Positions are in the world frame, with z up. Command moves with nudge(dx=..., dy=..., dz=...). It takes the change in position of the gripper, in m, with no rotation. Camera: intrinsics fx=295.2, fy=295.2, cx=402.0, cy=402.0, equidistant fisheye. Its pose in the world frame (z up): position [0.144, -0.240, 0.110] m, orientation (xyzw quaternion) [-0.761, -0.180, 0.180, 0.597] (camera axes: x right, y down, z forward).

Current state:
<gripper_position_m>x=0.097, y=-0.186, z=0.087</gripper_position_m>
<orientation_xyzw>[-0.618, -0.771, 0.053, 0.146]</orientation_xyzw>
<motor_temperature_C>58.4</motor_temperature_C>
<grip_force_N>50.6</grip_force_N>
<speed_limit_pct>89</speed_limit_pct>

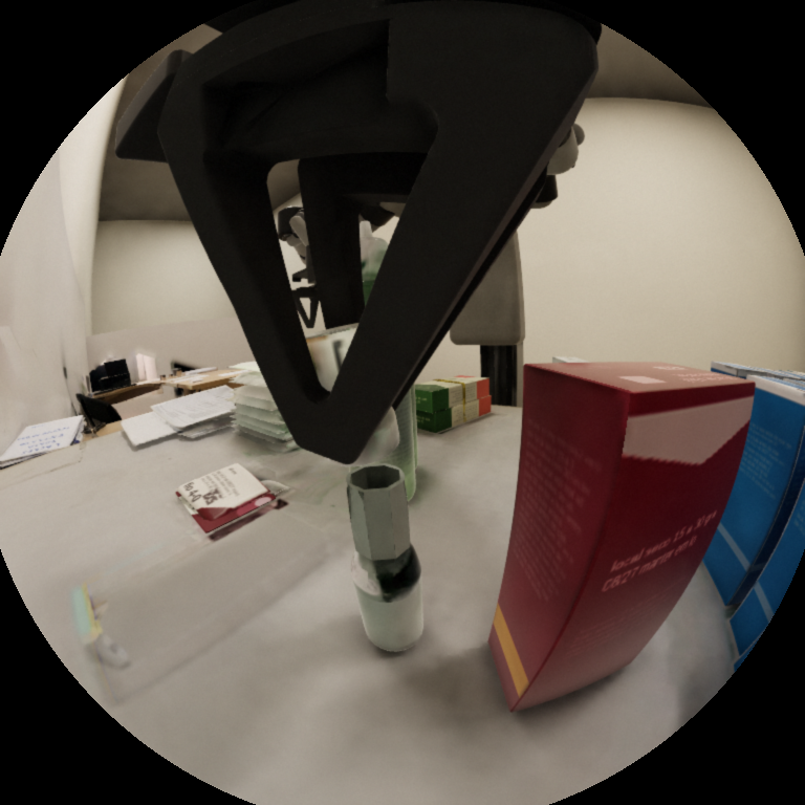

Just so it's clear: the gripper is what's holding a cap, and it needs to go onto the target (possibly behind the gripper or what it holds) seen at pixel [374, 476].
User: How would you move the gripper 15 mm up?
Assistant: nudge(dx=0.000, dy=0.000, dz=0.015)
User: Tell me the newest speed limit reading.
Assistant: 89%
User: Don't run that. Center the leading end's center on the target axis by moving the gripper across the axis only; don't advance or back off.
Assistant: nudge(dx=0.001, dy=0.003, dz=0.000)
